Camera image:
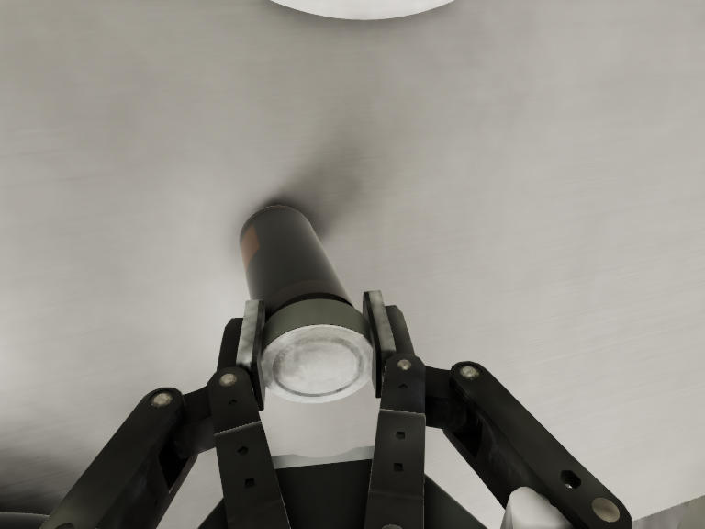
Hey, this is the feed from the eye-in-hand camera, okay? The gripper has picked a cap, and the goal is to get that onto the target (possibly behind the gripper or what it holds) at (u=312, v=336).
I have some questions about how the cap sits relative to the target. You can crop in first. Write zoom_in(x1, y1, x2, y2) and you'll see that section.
zoom_in(190, 250, 380, 440)
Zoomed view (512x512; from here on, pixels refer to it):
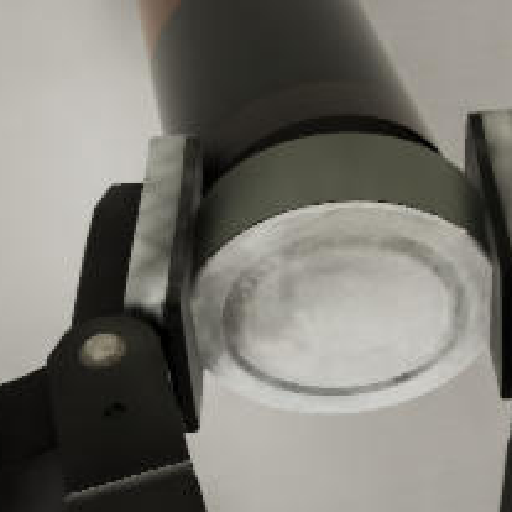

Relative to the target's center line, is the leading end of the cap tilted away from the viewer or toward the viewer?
Toward

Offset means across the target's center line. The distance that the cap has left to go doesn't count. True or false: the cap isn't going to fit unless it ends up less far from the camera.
False

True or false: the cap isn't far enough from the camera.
True

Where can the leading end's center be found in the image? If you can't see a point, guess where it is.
(340, 242)

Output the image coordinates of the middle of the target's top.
(328, 234)

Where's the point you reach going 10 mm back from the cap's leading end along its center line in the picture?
(344, 300)

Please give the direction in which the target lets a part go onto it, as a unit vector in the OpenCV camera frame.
[-0.29, -0.47, 0.84]

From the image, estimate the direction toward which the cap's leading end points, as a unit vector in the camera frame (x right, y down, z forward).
[-0.12, -0.62, 0.77]

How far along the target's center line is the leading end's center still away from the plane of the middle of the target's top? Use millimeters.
10.3 mm

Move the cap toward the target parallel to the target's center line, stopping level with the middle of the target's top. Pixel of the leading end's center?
(323, 199)

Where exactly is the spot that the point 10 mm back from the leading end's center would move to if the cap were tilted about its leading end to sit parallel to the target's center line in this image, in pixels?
(357, 289)
